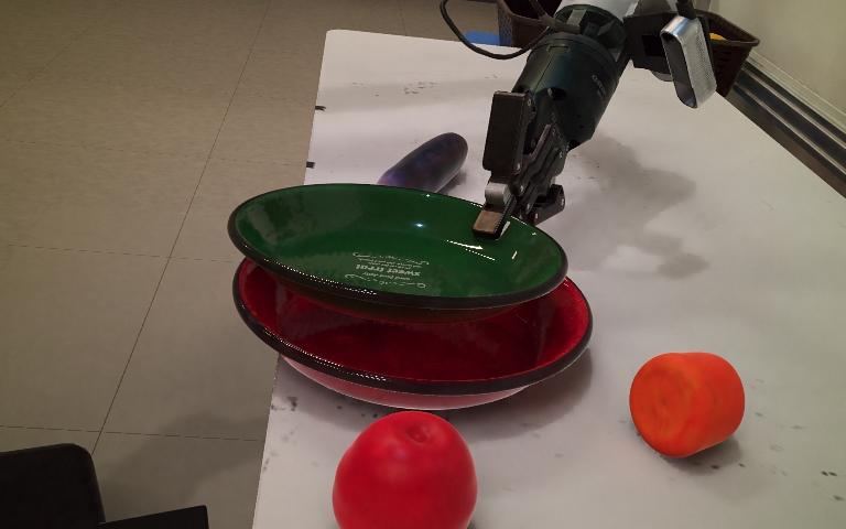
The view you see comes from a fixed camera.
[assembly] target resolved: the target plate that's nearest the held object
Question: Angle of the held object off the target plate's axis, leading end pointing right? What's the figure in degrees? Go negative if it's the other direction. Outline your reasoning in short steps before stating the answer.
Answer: Leading end at [394, 276]
30 mm back along its center line: [400, 234]
If it were straight, that would be at [399, 236]
The difference has a component of 0.5 px right
At about 1.49 px/mm, that's 0.5 / 1.49 = 0.3 mm
Its top leans asin(0.3 / 30) = 1° that way, so its leading end points left
Final answer: -1

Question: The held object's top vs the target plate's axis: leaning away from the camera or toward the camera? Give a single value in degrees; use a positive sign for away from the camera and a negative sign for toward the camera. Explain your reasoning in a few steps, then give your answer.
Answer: Leading end at [394, 276]
30 mm back along its center line: [400, 234]
If it were straight, that would be at [399, 236]
The difference has a component of 1.5 px away from the camera
At about 0.6 px/mm, that's 1.5 / 0.6 = 2.5 mm
Its top leans asin(2.5 / 30) = 5° that way, so its leading end points toward the camera
Final answer: 5

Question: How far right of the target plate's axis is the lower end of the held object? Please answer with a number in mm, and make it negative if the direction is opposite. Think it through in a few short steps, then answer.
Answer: Leading end at [394, 276], target plate at [415, 288]
Gap along the axis ≈ 10.3 mm
Pushed straight in, it lands at [393, 289]
Its miss has a component of 21.7 px left
Scale that way ≈ 1.45 px/mm
Offset = 21.7 / 1.45 = 15.0 mm
Final answer: -15.0

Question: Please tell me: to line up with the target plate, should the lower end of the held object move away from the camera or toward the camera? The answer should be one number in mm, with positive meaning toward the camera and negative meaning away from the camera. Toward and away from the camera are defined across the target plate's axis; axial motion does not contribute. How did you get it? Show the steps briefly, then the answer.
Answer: Leading end at [394, 276], target plate at [415, 288]
Gap along the axis ≈ 10.3 mm
Pushed straight in, it lands at [393, 289]
Its miss has a component of 4.0 px toward the camera
Scale that way ≈ 0.65 px/mm
Offset = 4.0 / 0.65 = 6.2 mm
Final answer: -6.2
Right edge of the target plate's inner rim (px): [583, 308]
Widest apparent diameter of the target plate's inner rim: 340 px
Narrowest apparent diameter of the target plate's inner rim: 154 px
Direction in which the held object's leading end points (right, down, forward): [-0.13, 0.93, 0.34]
